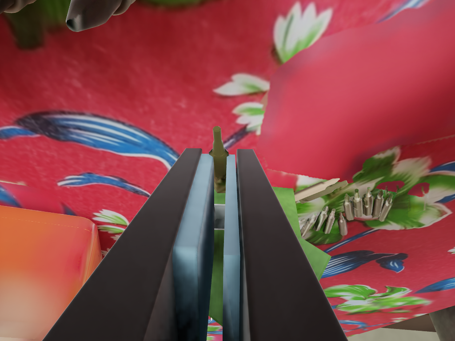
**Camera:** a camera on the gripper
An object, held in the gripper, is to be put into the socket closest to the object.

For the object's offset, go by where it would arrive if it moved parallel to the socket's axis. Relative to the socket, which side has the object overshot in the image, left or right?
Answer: Right
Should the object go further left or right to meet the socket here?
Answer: left
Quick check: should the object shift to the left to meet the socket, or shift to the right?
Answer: It should shift to the left.
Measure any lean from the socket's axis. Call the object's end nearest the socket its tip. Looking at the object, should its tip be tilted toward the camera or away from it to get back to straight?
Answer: away
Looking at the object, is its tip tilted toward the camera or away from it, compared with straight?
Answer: toward
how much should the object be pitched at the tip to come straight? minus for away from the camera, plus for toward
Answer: -8°
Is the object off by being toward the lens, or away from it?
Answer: Away from the lens, 3.7 mm.
